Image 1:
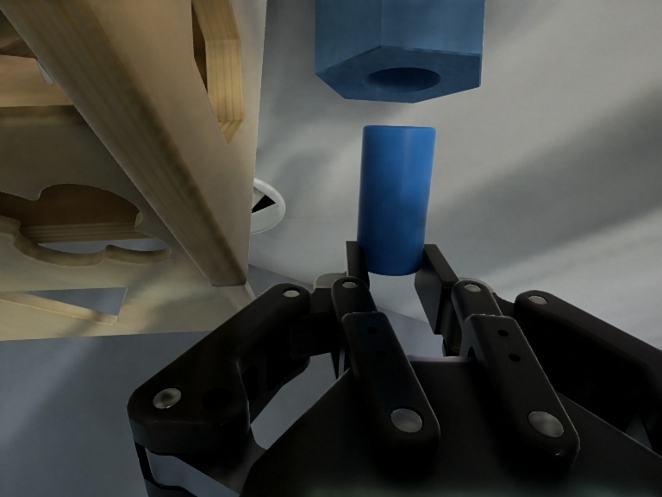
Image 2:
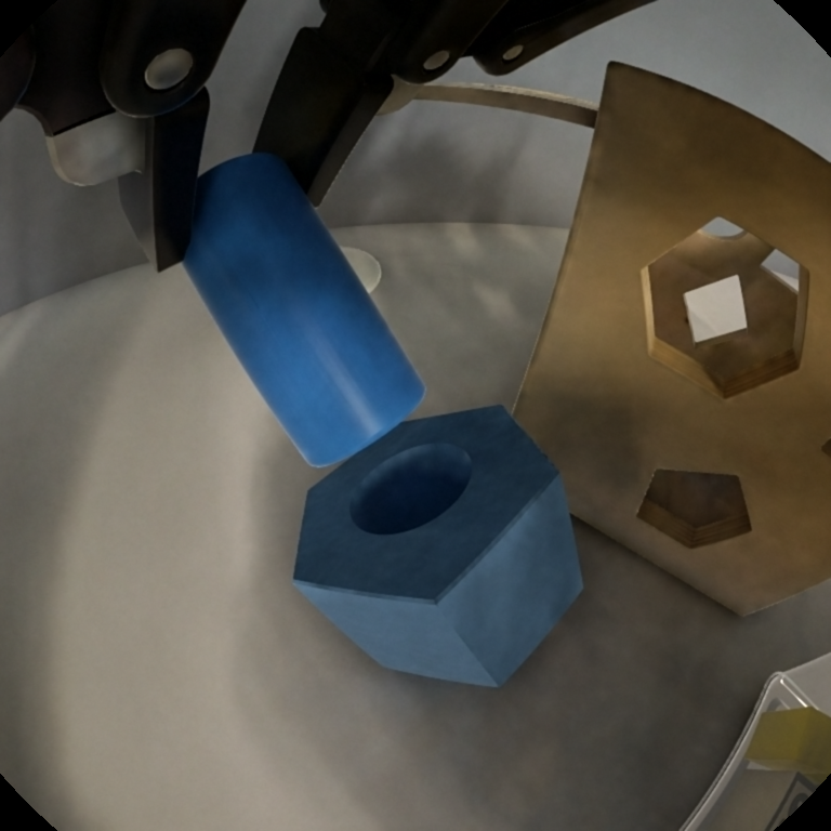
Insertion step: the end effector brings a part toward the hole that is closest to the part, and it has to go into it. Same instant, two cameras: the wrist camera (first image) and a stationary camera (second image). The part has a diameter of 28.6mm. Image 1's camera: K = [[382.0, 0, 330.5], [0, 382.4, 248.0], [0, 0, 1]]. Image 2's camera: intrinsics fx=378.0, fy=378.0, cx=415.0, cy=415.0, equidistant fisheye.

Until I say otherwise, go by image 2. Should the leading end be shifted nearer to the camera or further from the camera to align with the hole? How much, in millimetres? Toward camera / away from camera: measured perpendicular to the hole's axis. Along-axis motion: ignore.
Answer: nearer, 1.7 mm
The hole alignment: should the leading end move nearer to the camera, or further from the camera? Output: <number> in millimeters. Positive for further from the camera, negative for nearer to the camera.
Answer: -1.7
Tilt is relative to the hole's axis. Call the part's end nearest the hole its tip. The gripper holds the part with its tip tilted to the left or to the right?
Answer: The tip is tilted to the right.
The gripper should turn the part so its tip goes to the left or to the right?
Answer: So the tip goes to the left.
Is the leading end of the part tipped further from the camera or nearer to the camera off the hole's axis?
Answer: nearer
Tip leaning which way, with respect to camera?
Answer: Toward the camera.
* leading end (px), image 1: (399, 125)
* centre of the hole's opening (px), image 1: (400, 81)
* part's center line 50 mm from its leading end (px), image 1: (389, 248)
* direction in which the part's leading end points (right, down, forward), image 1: [0.03, -0.95, -0.31]
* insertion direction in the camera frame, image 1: [0.02, -0.99, -0.11]
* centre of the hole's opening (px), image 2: (408, 484)
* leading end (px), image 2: (368, 426)
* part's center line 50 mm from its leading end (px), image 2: (240, 223)
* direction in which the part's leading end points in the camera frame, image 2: [0.51, 0.82, 0.25]
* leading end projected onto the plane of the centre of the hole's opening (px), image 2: (400, 484)
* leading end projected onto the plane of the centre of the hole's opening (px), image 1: (401, 83)
